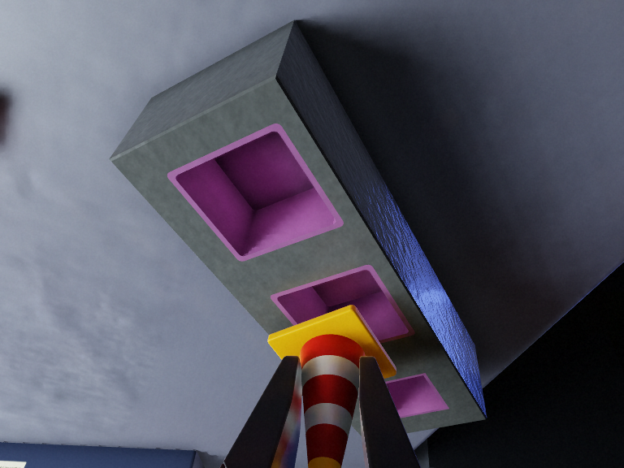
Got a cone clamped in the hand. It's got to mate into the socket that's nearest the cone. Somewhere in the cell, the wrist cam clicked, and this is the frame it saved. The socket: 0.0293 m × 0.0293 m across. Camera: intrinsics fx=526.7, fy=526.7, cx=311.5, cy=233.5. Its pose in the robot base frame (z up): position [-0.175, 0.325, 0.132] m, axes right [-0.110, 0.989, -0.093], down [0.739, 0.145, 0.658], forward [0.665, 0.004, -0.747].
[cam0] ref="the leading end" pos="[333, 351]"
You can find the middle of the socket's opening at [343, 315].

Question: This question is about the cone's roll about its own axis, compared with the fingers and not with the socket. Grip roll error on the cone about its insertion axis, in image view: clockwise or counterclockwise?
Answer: counterclockwise
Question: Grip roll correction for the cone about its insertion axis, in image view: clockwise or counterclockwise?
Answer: clockwise
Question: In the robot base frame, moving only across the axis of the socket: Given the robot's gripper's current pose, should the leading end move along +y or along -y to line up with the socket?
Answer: +y
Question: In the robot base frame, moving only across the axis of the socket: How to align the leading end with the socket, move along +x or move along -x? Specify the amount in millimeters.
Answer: -x, 7.7 mm
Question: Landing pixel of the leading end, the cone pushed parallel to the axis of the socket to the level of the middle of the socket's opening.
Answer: [334, 330]
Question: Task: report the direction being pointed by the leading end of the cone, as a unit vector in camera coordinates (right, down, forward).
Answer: [0.09, -0.55, 0.83]
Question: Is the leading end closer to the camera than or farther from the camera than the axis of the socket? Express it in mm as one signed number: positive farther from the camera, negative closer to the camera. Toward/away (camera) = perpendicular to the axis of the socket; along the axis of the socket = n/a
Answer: 7.5
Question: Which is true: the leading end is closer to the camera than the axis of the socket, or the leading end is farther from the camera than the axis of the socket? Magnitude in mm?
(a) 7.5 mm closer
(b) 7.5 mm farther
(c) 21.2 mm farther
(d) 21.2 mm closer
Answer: b
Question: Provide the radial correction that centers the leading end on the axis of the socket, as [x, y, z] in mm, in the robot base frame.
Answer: [-7.7, 1.6, 0.0]
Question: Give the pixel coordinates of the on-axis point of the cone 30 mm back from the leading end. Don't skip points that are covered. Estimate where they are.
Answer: [326, 442]
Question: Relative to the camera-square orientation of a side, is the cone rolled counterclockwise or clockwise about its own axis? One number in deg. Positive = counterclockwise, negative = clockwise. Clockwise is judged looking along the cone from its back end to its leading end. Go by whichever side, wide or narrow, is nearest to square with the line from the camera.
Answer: 32
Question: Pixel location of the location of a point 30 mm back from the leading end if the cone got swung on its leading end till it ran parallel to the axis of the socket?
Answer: [325, 451]
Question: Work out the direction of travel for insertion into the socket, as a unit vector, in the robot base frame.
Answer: [0.00, 0.00, -1.00]
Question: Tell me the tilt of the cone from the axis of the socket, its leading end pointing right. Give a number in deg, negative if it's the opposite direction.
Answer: 0
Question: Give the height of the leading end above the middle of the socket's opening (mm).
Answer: 7.7 mm
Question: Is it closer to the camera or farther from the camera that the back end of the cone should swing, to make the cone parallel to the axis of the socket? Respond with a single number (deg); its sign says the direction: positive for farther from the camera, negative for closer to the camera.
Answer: 8
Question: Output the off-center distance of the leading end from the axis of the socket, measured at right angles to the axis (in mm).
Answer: 7.8 mm
